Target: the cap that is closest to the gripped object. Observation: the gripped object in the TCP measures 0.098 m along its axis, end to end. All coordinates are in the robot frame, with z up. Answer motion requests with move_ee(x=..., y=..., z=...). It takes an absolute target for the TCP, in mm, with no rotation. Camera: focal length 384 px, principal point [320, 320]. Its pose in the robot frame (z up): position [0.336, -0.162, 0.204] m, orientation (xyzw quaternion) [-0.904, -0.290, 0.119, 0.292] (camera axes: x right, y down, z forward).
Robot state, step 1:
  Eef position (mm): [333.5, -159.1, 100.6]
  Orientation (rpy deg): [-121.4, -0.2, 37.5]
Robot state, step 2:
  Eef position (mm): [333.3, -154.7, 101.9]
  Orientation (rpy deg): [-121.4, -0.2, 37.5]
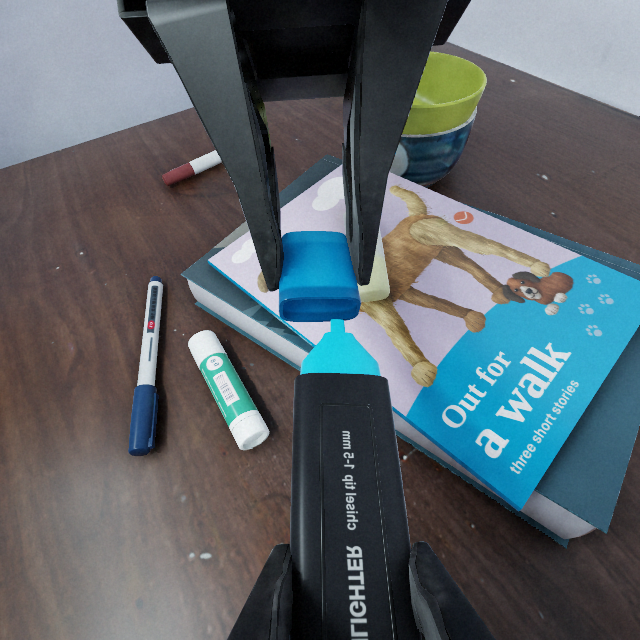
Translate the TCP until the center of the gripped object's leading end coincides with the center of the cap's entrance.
move_ee(x=328.0, y=-156.9, z=105.7)

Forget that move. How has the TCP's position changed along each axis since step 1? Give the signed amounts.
[-0.2, 4.4, 1.3]
